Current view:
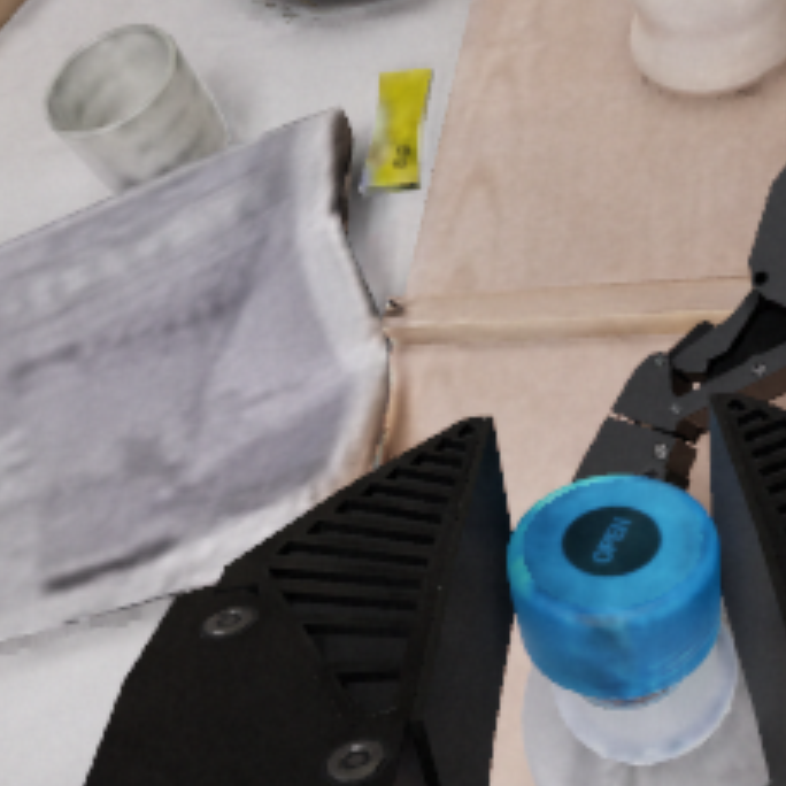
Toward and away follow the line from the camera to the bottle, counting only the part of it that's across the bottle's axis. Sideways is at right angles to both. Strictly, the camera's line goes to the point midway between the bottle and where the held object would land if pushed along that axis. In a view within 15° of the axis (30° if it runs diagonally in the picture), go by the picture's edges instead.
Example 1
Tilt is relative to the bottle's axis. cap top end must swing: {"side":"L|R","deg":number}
{"side":"L","deg":15}

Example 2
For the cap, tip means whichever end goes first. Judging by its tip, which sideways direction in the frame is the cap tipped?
Left

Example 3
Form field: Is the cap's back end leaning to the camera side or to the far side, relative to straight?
The back end leans 15° to the far side.
